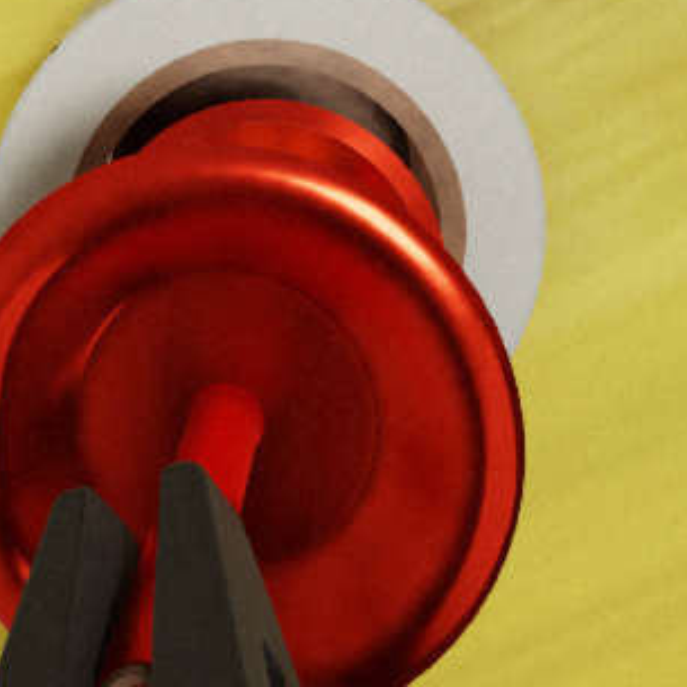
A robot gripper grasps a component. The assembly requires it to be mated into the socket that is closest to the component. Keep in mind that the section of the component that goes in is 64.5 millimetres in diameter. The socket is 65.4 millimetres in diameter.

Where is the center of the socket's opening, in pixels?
(265, 236)
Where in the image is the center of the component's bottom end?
(267, 273)
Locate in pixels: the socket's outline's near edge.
(250, 64)
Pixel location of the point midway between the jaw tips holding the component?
(148, 499)
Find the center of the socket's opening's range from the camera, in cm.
23.5 cm
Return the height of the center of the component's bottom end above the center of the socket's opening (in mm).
5.6 mm
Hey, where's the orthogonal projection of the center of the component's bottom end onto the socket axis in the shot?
(266, 246)
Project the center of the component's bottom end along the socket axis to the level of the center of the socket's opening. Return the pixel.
(267, 262)
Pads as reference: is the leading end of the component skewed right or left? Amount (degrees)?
0°
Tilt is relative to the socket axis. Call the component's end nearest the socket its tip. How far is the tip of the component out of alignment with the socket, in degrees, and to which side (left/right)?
6 degrees, right
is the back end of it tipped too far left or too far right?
left
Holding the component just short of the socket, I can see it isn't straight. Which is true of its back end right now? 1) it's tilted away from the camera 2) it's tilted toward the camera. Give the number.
2
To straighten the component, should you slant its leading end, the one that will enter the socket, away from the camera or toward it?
toward
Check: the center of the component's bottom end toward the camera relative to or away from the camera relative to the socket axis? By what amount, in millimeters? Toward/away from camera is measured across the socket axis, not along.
away, 5.1 mm
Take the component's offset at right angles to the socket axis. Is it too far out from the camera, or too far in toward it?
Too far out from the camera, 5.1 mm.
